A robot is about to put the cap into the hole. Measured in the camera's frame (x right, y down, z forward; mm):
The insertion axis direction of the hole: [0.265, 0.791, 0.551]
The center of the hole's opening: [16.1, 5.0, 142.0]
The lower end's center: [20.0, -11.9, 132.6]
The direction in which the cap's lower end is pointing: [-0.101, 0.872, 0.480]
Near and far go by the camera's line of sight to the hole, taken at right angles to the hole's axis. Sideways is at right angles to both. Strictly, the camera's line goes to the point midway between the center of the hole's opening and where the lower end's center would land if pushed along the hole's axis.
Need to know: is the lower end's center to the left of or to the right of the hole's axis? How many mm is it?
right, 9 mm
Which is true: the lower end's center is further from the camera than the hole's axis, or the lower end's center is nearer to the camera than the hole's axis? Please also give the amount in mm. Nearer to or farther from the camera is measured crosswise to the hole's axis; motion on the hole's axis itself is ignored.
further, 2 mm
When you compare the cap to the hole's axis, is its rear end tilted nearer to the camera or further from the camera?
further
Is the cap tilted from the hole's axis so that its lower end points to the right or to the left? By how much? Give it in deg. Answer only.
left, 21 deg
